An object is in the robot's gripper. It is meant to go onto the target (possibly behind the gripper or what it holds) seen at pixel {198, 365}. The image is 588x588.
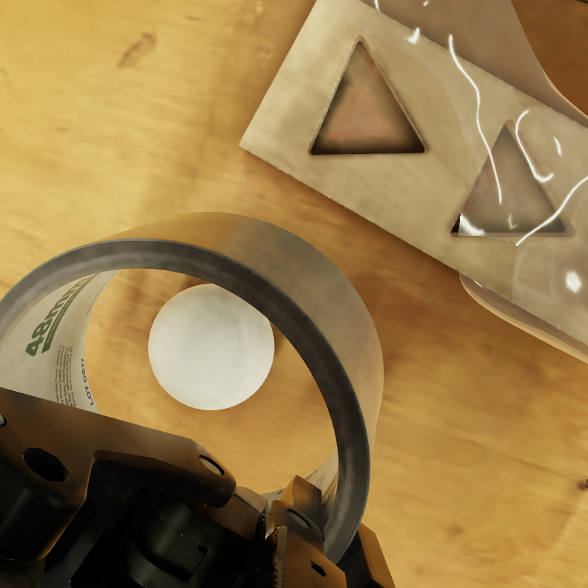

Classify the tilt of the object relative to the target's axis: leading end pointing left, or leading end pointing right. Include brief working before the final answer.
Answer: Leading end at [215, 367]
30 mm back along its center line: [179, 407]
If it were straight, that would be at [191, 406]
The difference has a component of 12.6 px left
At about 4.11 px/mm, that's 12.6 / 4.11 = 3.1 mm
Its tail end leans asin(3.1 / 30) = 6° that way, so its leading end points right
Answer: Right

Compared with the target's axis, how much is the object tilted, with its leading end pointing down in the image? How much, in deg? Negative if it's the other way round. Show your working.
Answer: Leading end at [215, 367]
30 mm back along its center line: [179, 407]
If it were straight, that would be at [191, 406]
The difference has a component of 2.4 px down in the image
At about 3.98 px/mm, that's 2.4 / 3.98 = 0.6 mm
Its tail end leans asin(0.6 / 30) = 1° that way, so its leading end points up in the image
Answer: -1

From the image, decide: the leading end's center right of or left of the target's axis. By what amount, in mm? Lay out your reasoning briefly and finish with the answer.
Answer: Leading end at [215, 367], target at [198, 365]
Gap along the axis ≈ 7.2 mm
Pushed straight on, it lands at [220, 360]
Its miss has a component of 21.7 px right
Scale that way ≈ 3.39 px/mm
Offset = 21.7 / 3.39 = 6.4 mm
Answer: 6.4 mm right

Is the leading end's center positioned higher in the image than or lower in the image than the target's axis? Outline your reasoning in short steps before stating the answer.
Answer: Leading end at [215, 367], target at [198, 365]
Gap along the axis ≈ 7.2 mm
Pushed straight on, it lands at [220, 360]
Its miss has a component of 6.1 px up in the image
Scale that way ≈ 3.31 px/mm
Offset = 6.1 / 3.31 = 1.8 mm
Answer: Higher
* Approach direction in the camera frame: [0.15, -0.20, 0.97]
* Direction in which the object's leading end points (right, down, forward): [0.25, -0.21, 0.94]
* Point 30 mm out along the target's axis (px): [172, 401]
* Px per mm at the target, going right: 3.4
